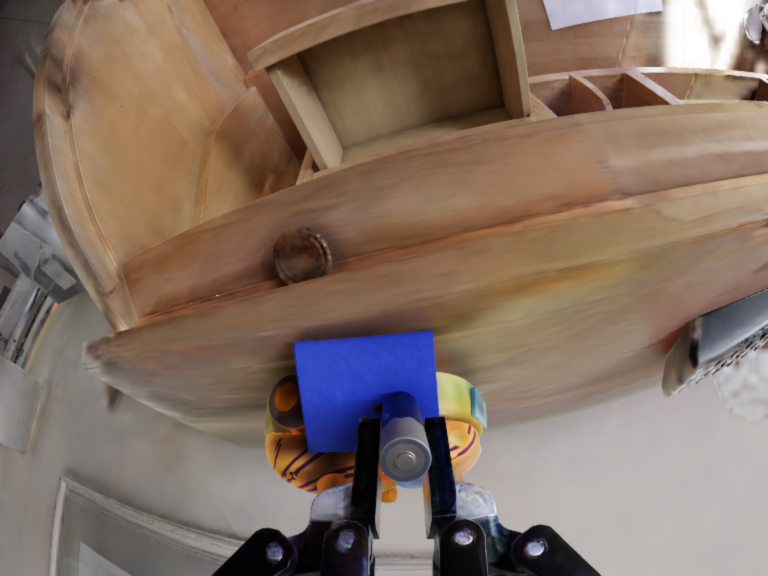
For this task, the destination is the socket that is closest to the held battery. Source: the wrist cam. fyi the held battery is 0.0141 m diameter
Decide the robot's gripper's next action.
Move the held battery 4.7 mm away from the camera. Then guide it straight in.
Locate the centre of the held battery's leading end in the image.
(400, 407)
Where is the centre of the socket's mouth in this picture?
(401, 416)
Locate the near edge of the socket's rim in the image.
(400, 398)
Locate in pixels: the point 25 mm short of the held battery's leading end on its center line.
(402, 429)
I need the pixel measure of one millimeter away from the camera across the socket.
2.2
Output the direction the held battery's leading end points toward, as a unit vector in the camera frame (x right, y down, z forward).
[0.02, 0.05, 1.00]
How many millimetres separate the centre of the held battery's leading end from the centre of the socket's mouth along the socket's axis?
2.0 mm
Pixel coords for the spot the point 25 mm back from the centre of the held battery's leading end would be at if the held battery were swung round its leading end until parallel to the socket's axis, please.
(401, 430)
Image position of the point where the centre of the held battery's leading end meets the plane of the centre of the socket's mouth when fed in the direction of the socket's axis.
(400, 405)
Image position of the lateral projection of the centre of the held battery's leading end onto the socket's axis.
(401, 418)
